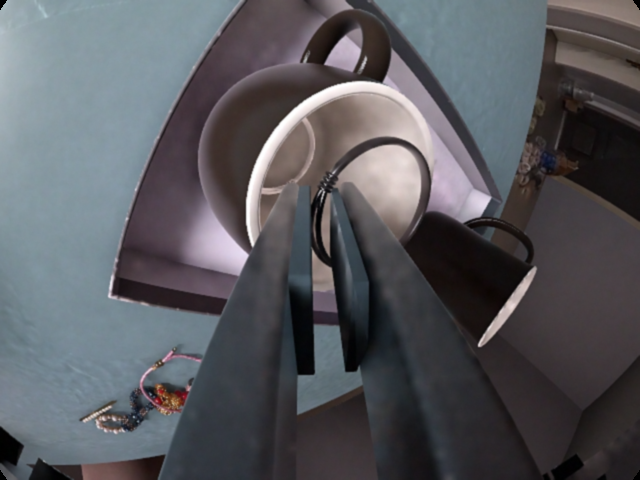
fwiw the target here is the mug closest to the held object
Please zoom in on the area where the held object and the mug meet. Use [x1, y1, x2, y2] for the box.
[230, 30, 560, 360]
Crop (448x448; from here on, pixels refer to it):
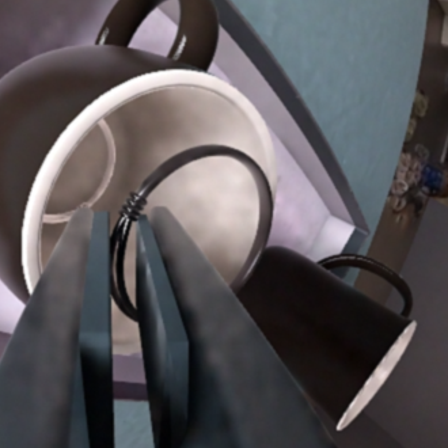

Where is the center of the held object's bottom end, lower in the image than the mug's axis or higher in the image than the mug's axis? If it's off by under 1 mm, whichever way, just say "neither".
neither

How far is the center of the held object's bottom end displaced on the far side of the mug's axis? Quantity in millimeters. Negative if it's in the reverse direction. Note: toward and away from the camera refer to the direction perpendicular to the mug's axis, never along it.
+3.2

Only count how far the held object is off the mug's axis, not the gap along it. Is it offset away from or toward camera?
Away

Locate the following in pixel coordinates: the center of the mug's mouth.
(177, 231)

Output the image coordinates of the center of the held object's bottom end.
(192, 242)

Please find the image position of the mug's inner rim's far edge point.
(241, 274)

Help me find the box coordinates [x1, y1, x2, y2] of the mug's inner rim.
[38, 86, 270, 346]

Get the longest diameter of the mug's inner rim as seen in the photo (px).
278 px

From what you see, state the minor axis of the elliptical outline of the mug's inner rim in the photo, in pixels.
207 px

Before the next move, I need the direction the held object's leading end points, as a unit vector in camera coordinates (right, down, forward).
[-0.48, -0.49, 0.72]

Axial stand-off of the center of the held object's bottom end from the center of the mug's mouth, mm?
2.9 mm

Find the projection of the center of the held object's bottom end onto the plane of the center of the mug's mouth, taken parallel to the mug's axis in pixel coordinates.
(184, 237)

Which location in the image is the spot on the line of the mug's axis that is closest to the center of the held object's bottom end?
(185, 236)
